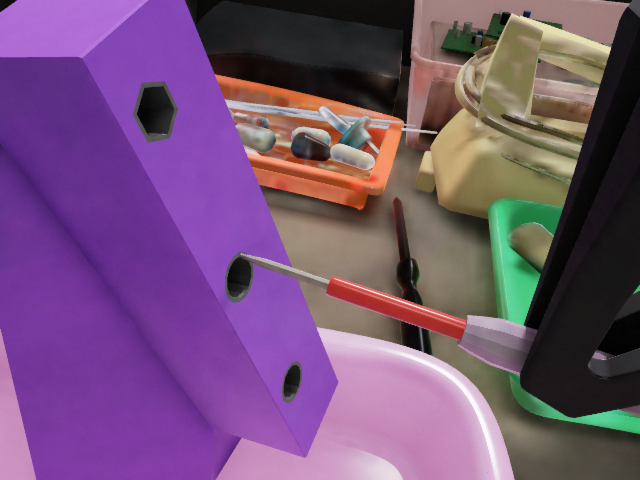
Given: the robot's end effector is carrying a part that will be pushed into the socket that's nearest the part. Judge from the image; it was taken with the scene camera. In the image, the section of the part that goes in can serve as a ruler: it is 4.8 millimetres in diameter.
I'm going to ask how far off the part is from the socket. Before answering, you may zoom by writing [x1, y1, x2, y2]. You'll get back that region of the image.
[160, 180, 330, 350]
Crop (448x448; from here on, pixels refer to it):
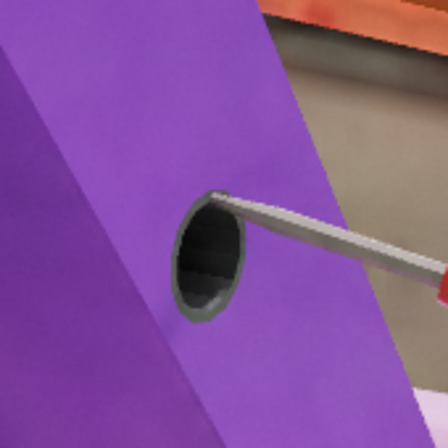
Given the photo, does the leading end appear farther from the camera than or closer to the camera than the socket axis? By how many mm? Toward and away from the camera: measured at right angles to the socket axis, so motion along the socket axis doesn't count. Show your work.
Leading end at (212, 198), socket at (209, 256)
Gap along the axis ≈ 1.1 mm
Pushed straight in, it lands at (201, 196)
Its miss has a component of 18.5 px closer to the camera
Scale that way ≈ 6.03 px/mm
Offset = 18.5 / 6.03 = 3.1 mm
=> Closer, 3.1 mm
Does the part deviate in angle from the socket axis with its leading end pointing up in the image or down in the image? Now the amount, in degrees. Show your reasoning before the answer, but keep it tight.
Leading end at (212, 198)
20 mm back along its center line: (423, 269)
If it were straight, that would be at (411, 231)
The difference has a component of 35.7 px down in the image
At about 11.63 px/mm, that's 35.7 / 11.63 = 3.1 mm
Its back end leans asin(3.1 / 20) = 9° that way, so its leading end points up in the image
=> Up, 9°
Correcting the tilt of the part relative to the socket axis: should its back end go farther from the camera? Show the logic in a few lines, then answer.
If it were straight, the part would be seen about 57° from end-on
It's seen about 78° from end-on
Its back end leans 78 - 57 = 21° farther from the camera, so its leading end points closer to the camera
=> No
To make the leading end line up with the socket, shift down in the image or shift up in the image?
Down
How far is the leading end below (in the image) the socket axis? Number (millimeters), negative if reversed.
-5.2
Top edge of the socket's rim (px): (219, 200)
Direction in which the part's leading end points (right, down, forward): [-0.94, -0.31, 0.10]
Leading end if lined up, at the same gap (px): (219, 258)
